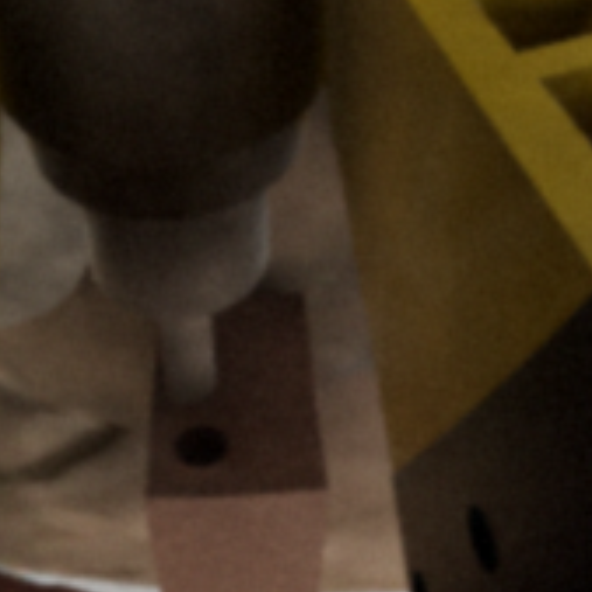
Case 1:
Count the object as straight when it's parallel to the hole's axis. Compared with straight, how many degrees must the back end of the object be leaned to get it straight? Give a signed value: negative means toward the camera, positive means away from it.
+5.2°
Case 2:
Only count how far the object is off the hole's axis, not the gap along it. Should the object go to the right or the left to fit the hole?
It should go to the right.
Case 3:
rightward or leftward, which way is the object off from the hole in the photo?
leftward
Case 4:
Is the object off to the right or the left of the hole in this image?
The left
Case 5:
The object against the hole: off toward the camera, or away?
away
